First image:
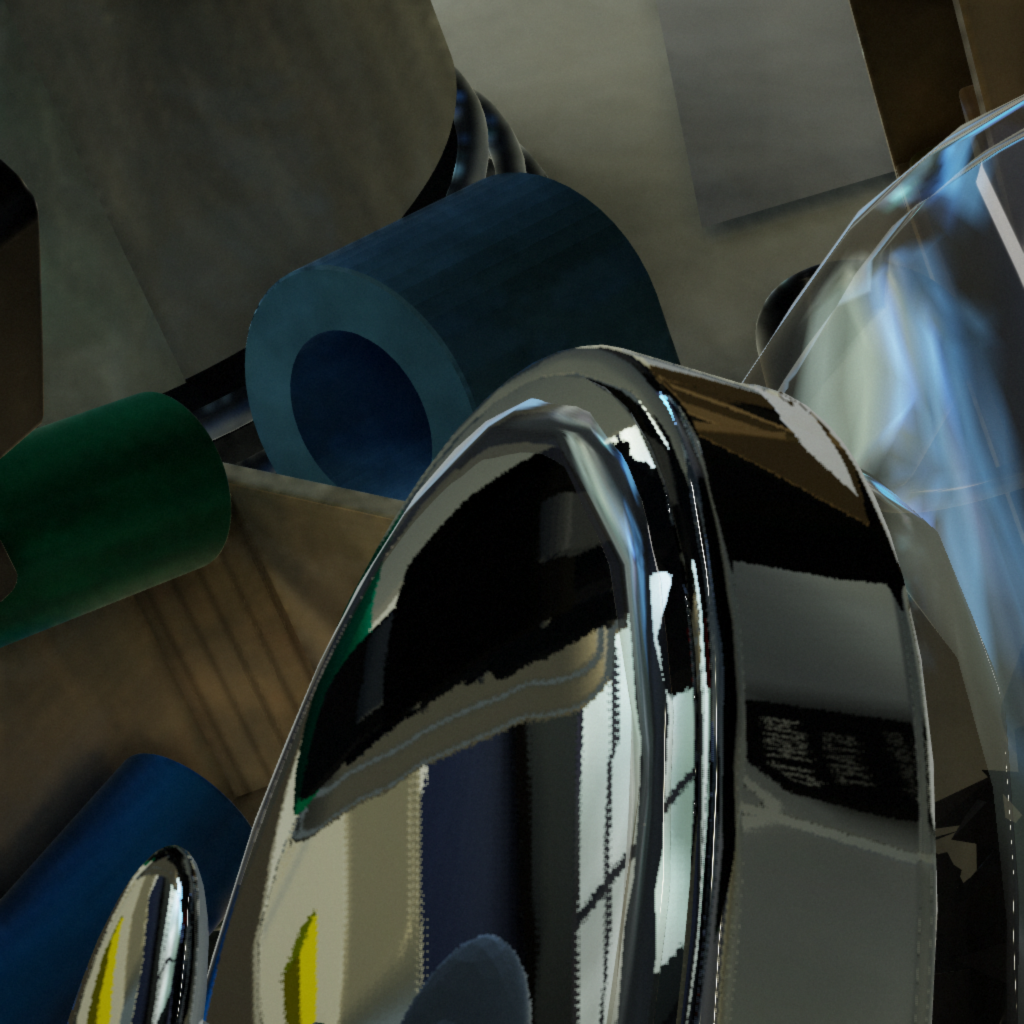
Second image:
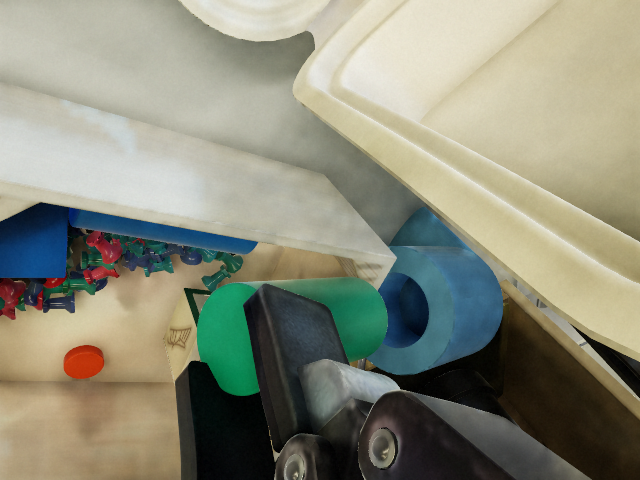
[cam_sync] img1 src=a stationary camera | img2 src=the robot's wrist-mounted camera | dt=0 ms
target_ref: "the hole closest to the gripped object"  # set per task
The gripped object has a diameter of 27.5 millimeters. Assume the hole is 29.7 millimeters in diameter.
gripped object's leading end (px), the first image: (173, 479)
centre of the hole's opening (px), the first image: (360, 419)
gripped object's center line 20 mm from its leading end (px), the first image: (66, 518)
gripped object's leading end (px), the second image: (351, 317)
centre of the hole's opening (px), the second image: (395, 310)
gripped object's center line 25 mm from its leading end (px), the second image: (308, 325)
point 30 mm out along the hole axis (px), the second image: (349, 317)
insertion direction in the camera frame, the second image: [0.64, 0.02, 0.76]
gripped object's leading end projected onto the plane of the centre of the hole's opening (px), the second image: (407, 308)
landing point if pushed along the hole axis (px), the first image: (337, 391)
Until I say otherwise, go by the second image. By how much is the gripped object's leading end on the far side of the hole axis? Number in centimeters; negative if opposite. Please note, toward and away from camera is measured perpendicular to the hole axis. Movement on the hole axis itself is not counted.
-0.58
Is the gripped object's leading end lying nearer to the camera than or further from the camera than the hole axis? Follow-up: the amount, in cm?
0.58 cm nearer
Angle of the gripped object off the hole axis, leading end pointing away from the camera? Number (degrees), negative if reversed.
+7
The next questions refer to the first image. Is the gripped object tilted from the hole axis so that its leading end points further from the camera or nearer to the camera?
nearer
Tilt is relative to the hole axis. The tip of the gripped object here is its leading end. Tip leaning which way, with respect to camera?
Toward the camera.
